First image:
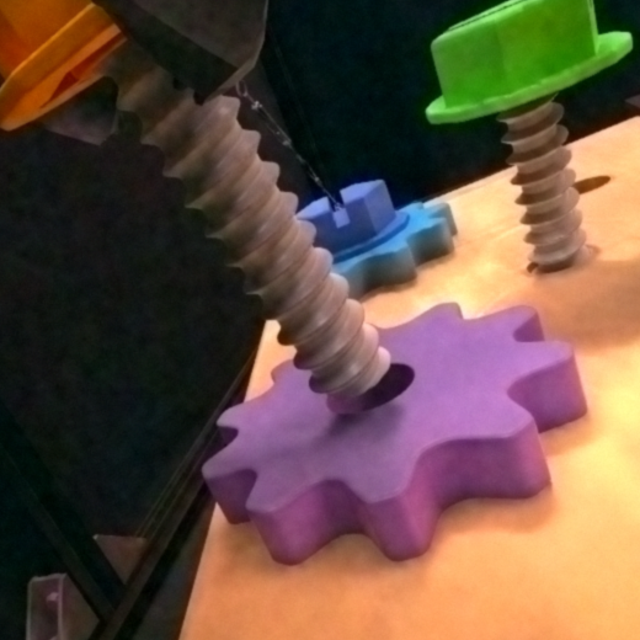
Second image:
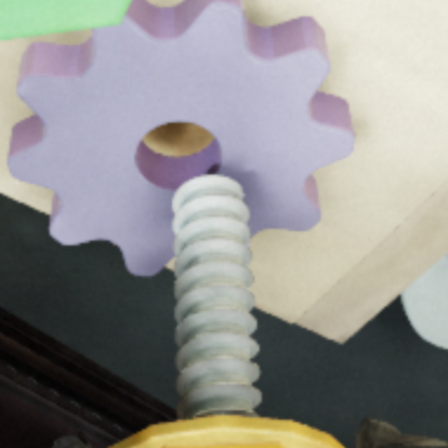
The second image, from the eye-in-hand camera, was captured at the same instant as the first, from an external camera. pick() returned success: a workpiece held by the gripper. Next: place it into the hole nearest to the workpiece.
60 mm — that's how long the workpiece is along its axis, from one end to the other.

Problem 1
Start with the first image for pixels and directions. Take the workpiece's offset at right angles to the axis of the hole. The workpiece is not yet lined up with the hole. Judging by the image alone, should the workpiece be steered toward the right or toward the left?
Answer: Toward the right

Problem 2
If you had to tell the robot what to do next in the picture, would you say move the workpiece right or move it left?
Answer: I'd say move it right.

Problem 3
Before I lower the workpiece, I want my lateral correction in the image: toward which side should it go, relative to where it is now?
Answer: The right.

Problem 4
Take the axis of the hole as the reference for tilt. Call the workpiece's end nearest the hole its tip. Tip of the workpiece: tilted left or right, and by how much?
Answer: Right by 8.9°

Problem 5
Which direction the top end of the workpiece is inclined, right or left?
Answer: It is inclined to the left.

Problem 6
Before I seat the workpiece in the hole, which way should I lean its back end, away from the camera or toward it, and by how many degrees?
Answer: Away from the camera, by 5.0 degrees.

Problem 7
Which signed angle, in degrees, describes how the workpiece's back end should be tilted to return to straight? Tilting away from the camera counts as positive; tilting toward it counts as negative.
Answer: +5.0°

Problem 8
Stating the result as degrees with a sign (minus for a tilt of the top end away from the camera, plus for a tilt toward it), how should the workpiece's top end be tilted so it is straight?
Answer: -5.0°

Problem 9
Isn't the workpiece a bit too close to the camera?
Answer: Yes

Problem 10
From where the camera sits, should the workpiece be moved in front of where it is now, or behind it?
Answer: behind

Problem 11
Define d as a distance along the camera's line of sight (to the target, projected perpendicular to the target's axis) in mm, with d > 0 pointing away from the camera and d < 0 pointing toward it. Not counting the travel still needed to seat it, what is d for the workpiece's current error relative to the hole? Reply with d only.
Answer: -5.6
